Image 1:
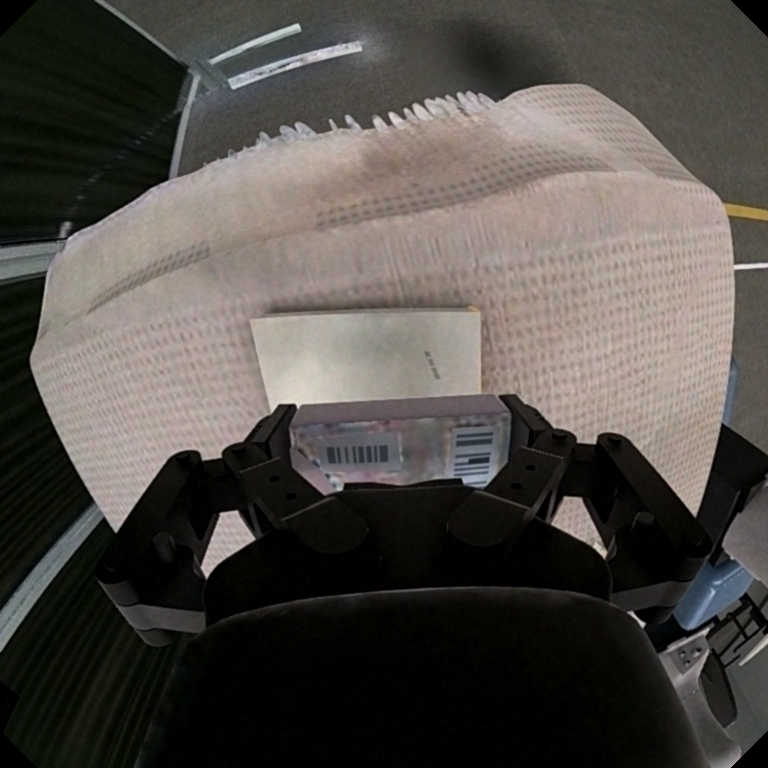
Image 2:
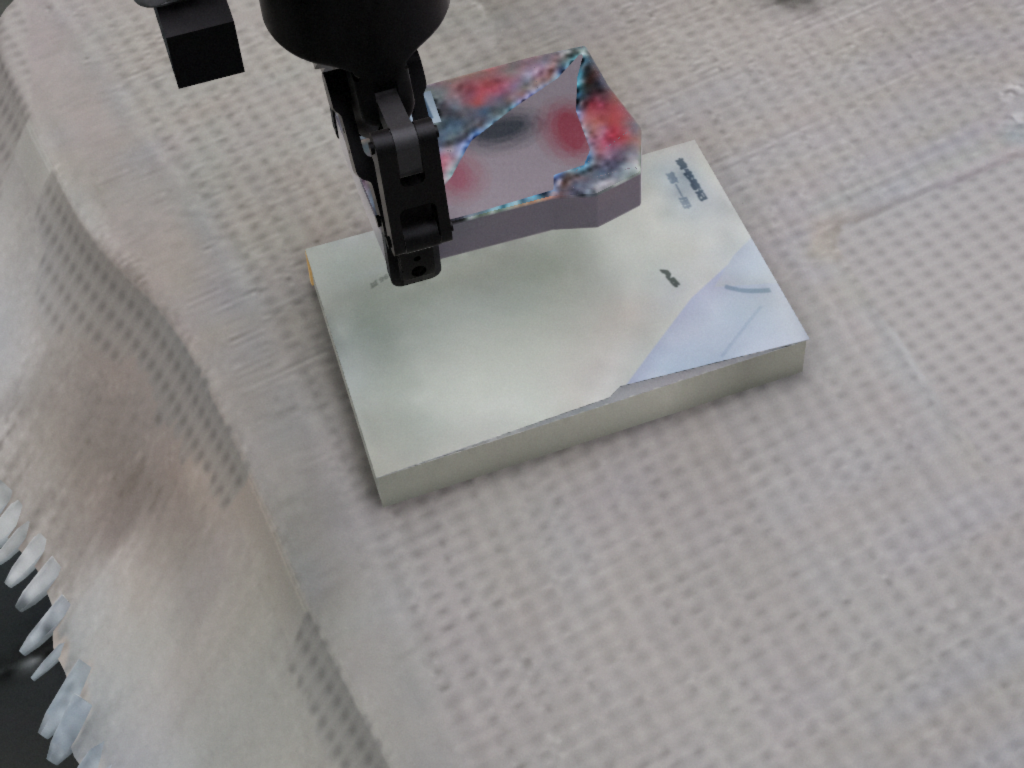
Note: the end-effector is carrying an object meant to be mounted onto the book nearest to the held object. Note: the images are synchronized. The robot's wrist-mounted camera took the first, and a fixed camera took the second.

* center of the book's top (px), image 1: [378, 459]
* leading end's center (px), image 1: [396, 512]
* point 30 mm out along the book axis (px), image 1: [377, 485]
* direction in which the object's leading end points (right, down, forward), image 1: [-0.02, -0.33, 0.94]
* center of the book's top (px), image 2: [545, 297]
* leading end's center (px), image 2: [499, 177]
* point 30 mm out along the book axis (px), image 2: [543, 254]
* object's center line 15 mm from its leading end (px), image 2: [497, 153]
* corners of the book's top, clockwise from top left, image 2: [290, 252], [694, 138], [815, 343], [377, 476]
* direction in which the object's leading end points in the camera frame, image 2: [0.06, 0.63, 0.78]
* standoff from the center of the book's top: 75 mm
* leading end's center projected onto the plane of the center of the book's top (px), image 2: [505, 289]
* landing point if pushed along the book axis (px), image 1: [392, 438]

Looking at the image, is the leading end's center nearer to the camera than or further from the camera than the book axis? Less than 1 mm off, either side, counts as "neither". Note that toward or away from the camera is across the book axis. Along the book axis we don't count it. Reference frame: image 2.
further

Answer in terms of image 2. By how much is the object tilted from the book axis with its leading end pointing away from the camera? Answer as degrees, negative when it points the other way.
-1

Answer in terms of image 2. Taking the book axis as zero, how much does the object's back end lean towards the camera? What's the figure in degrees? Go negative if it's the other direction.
-1

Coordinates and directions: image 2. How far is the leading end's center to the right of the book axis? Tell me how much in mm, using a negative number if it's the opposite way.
-18

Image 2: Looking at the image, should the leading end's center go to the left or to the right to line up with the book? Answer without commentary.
right

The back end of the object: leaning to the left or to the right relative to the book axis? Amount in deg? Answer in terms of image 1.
1° right
